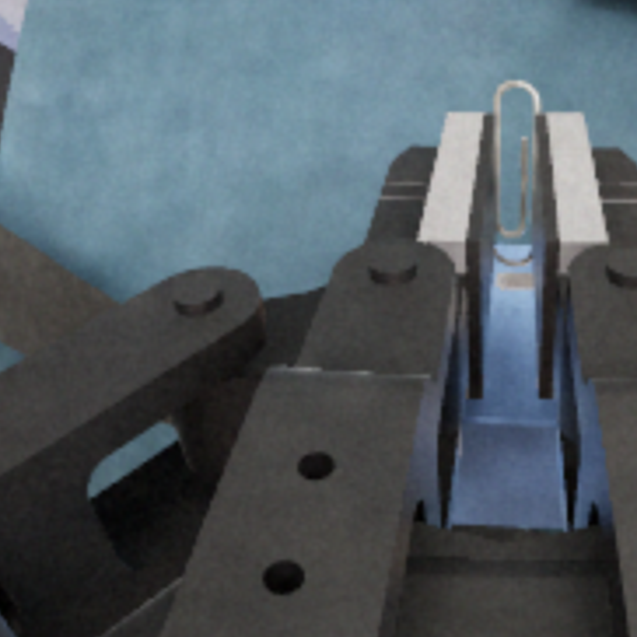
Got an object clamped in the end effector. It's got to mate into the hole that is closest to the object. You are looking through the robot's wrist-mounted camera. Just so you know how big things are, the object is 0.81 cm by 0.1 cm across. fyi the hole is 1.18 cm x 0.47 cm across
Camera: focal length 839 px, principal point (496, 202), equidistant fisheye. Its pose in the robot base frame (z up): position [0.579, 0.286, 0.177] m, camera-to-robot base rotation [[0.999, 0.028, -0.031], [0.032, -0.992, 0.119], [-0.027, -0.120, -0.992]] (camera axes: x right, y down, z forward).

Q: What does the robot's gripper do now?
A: Roll the object 16° counterclockwise, as seen from its tail end. Shift the object 0.4 cm right and 1.2 cm away from the camera. Then guide it straight in.
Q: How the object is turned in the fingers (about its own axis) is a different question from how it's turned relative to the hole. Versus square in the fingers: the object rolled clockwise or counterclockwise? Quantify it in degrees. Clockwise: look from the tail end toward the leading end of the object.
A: Hard to tell from this view: somewhere between 34° clockwise and 2° clockwise. A closer look or another angle would help.
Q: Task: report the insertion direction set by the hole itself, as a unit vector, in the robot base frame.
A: [0.00, -0.84, -0.54]
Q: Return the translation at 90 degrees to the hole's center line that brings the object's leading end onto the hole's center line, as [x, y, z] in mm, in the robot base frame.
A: [4.1, 6.5, -10.0]
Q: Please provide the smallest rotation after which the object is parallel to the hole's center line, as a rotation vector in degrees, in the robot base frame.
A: [1, 0, 0]
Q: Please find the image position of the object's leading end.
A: (511, 266)
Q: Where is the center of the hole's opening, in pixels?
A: (535, 281)
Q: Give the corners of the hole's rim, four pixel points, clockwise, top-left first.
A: (502, 273), (568, 275), (569, 289), (500, 287)
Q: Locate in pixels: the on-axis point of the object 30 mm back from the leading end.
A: (514, 80)
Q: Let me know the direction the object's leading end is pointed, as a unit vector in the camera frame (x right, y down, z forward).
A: [-0.01, 0.90, 0.43]
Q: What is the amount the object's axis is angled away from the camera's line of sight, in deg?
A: 60°
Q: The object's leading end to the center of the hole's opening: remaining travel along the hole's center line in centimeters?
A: 1.0 cm
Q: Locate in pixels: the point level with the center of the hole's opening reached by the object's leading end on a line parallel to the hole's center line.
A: (510, 319)
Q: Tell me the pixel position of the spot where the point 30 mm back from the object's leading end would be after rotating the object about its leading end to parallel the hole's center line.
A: (515, 81)
